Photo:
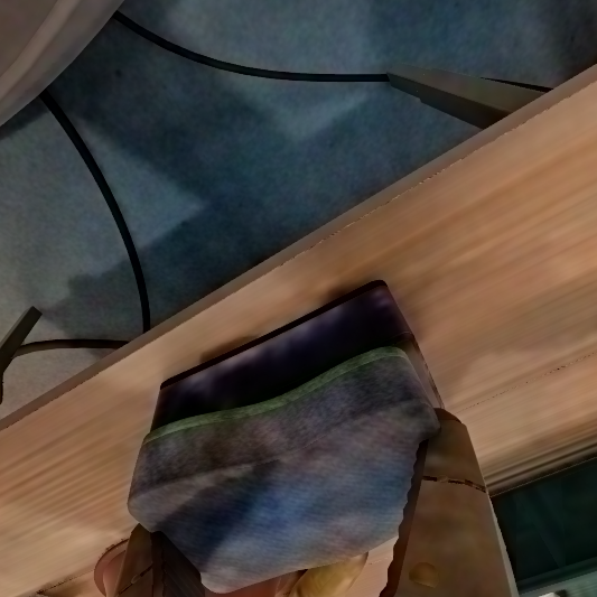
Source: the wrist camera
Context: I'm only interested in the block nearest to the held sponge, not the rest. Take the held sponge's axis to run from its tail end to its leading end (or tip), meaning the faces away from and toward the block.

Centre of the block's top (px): (297, 432)
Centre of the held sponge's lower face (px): (298, 447)
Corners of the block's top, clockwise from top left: (141, 449), (412, 330), (448, 415), (212, 506)
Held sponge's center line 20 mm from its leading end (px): (303, 486)
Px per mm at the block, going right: 2.2
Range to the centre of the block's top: 19.2 cm
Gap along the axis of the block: 6.2 mm
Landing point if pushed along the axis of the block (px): (297, 436)
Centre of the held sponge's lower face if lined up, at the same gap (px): (298, 443)

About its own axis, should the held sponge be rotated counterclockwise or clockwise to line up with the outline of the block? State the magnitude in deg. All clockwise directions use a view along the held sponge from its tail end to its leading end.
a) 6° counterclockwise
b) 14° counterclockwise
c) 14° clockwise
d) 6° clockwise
a

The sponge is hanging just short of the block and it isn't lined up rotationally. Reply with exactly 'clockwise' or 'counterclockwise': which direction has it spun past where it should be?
clockwise

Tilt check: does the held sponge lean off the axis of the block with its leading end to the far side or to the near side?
Far side

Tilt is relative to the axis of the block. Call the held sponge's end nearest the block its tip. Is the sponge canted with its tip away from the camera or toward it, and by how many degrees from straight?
Tip away from the camera, 5°

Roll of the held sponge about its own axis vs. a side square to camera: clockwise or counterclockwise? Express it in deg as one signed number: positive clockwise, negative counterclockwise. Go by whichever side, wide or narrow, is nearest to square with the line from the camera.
-17

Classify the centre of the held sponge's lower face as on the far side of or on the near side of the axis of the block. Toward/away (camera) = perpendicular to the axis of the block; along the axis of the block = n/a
Far side

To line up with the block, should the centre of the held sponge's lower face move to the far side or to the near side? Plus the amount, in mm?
2.8 mm to the near side

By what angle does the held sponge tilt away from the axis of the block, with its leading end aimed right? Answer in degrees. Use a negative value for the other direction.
1
